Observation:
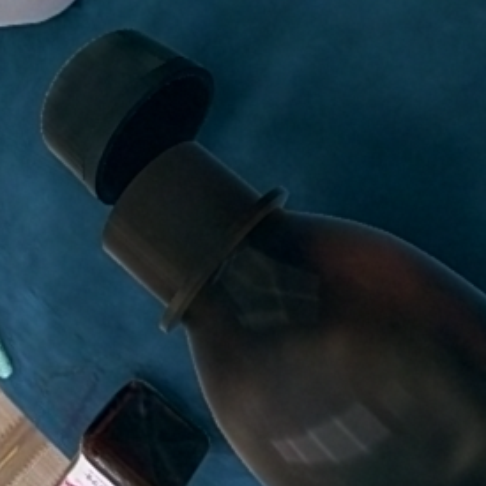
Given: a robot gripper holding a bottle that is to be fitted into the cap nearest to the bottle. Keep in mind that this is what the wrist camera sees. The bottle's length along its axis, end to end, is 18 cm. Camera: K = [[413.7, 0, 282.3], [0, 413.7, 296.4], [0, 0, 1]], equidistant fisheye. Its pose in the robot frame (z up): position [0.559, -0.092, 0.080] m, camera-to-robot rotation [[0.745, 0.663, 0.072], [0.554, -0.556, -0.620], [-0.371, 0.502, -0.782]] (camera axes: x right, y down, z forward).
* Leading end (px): [153, 198]
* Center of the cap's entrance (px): [158, 139]
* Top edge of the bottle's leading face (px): [199, 144]
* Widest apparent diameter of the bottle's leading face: 142 px
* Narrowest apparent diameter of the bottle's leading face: 47 px
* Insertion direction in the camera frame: [-0.77, -0.64, -0.04]
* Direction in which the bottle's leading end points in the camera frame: [-0.75, -0.66, -0.05]
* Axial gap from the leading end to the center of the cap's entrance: 7 mm
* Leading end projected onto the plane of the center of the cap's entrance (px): [125, 174]
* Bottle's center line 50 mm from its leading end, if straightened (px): [368, 377]

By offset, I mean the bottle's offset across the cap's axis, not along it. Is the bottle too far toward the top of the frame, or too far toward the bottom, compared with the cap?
Too far toward the bottom

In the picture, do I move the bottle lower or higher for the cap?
Move it higher in the picture.

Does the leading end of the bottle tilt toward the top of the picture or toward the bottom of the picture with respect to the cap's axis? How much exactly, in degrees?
Up, 1°

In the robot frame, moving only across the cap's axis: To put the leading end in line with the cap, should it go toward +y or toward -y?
+y

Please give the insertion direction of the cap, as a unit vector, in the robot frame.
[-1.00, -0.04, -0.01]

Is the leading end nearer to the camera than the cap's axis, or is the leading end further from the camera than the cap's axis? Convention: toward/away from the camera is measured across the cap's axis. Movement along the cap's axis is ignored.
Nearer

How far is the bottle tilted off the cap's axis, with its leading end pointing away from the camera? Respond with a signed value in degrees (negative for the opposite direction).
-1

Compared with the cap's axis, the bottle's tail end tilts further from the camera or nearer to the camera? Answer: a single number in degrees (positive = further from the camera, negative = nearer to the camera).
1

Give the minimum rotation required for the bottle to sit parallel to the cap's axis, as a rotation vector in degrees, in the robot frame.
[0, 0, 1]
